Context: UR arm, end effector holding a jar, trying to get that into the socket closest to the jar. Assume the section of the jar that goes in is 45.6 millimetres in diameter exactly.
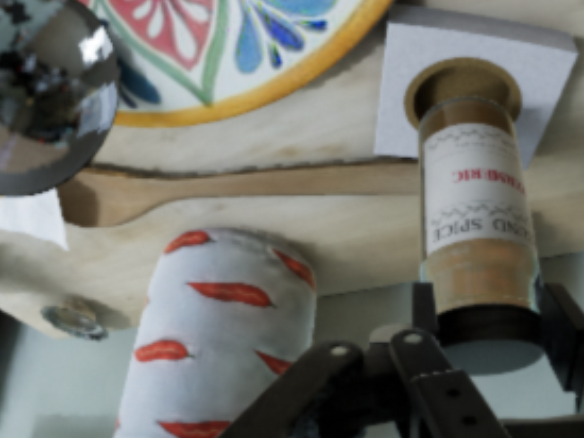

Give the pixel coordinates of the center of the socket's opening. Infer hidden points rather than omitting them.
(463,105)
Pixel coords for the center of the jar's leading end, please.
(465,129)
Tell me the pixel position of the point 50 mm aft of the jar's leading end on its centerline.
(474,214)
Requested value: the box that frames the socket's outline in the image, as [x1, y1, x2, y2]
[413, 65, 512, 140]
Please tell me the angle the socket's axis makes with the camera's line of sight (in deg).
40 deg
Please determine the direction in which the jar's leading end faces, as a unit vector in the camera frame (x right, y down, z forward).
[0.01, -0.87, 0.49]
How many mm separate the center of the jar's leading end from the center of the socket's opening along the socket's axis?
7.3 mm
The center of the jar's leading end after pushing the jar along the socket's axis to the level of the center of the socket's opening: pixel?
(464,119)
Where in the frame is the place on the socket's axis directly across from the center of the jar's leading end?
(464,115)
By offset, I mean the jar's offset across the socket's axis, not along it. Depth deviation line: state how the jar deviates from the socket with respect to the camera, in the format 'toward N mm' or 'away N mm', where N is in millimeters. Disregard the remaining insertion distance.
away 9.1 mm
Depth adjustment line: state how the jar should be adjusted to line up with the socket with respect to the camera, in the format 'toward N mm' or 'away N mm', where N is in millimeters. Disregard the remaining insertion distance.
toward 9.1 mm
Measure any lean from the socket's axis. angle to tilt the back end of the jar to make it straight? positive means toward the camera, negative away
+2°
